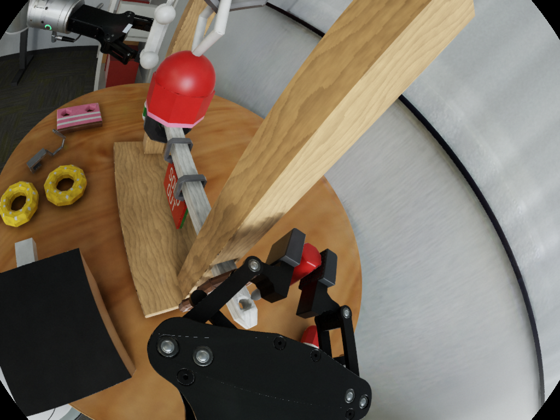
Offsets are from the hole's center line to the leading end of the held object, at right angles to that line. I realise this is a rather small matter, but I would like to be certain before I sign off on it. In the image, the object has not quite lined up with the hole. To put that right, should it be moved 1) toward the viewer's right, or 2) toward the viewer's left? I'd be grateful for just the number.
2

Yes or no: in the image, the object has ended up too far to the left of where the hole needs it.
No

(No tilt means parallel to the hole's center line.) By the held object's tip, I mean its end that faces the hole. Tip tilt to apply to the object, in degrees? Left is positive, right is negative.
-4°

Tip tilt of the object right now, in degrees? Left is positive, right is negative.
+4°

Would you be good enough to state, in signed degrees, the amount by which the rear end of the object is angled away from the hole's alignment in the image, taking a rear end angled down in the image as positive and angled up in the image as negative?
-7°

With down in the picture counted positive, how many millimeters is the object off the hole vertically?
-3.2 mm
